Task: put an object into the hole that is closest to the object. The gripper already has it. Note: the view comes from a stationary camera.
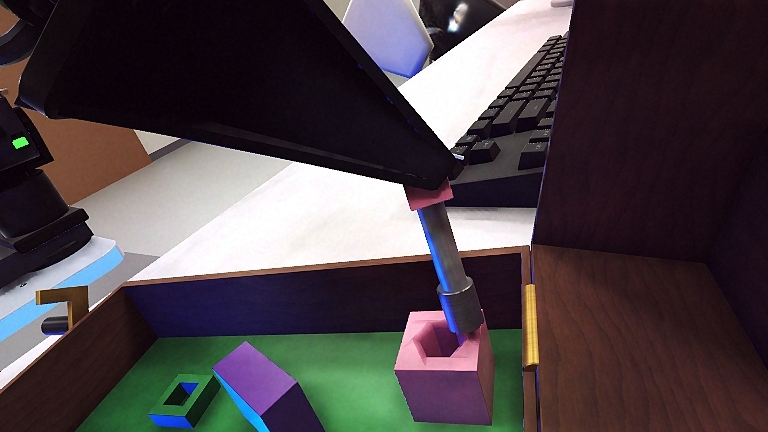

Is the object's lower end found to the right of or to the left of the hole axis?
Right
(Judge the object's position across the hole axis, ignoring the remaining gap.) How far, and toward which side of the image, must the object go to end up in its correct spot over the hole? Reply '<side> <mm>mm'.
left 9.5mm
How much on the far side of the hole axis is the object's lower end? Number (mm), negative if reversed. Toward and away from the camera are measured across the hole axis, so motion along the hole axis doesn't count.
-2.2
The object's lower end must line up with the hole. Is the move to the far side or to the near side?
Far side
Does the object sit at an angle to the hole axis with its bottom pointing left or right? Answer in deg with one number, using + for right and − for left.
+1
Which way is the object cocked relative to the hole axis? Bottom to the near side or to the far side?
Near side
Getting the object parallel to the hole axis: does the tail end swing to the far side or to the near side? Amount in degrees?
Near side, 12°
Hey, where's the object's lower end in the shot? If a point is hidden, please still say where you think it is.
(466, 323)
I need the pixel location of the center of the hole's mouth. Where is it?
(439, 337)
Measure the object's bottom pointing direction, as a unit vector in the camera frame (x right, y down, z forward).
[0.31, 0.92, 0.25]
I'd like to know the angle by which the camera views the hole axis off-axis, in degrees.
46°
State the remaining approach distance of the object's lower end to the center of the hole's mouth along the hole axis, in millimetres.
4.9 mm
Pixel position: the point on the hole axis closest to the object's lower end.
(436, 326)
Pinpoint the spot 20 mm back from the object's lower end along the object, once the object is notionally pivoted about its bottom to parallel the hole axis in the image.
(453, 273)
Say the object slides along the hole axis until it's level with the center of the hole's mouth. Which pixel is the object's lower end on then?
(469, 335)
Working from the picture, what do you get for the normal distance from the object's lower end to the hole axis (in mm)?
9.7 mm
